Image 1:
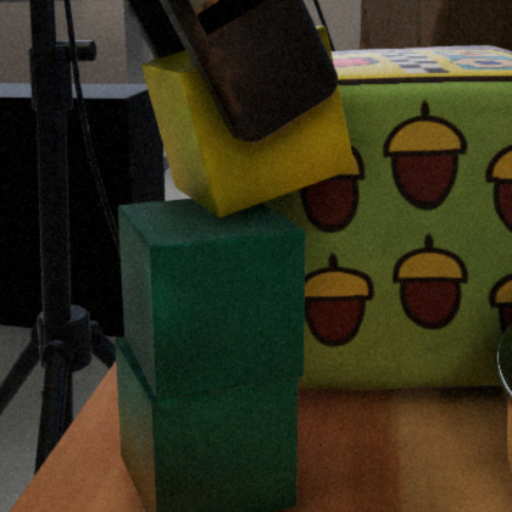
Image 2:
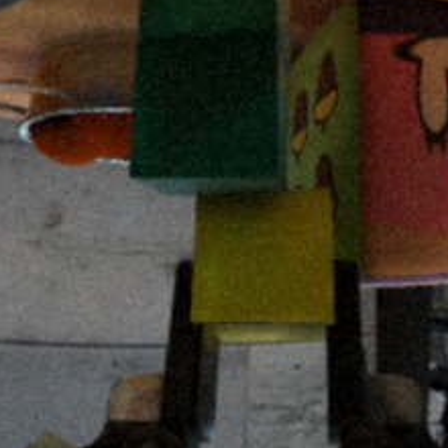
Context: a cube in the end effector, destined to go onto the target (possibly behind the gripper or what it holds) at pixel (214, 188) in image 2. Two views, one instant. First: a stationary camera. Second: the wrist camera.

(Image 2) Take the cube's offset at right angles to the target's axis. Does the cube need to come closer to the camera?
Yes.
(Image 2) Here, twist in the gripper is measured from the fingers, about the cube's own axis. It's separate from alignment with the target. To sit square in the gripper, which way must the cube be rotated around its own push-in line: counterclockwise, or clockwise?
It must be rotated clockwise, by 1.7 degrees.
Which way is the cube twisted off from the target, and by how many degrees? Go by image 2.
Counterclockwise, 1.6°
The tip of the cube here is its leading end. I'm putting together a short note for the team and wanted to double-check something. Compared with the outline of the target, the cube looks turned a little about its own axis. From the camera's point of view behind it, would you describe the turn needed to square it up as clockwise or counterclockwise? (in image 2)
Clockwise
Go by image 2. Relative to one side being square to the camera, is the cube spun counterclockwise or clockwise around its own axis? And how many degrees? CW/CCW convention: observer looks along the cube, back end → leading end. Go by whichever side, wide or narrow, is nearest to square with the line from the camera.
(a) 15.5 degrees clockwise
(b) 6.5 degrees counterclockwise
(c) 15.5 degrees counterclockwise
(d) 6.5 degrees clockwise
b
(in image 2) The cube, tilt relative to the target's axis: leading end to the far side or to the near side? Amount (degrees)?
Far side, 13.4 degrees
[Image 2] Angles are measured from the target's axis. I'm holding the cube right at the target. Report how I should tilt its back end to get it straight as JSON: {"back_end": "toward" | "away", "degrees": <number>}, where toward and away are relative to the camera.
{"back_end": "away", "degrees": 13.4}
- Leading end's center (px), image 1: (259, 178)
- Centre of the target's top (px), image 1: (205, 216)
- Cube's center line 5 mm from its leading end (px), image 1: (254, 155)
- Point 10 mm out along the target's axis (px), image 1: (204, 166)
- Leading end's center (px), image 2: (269, 212)
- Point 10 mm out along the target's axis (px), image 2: (214, 235)
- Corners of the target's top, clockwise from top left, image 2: (127, 178), (279, 177), (287, 196), (164, 196)
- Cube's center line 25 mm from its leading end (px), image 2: (269, 317)
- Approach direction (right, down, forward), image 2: [0.00, -0.97, 0.26]
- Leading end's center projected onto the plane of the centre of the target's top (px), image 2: (269, 196)
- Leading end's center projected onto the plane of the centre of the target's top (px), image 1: (259, 195)
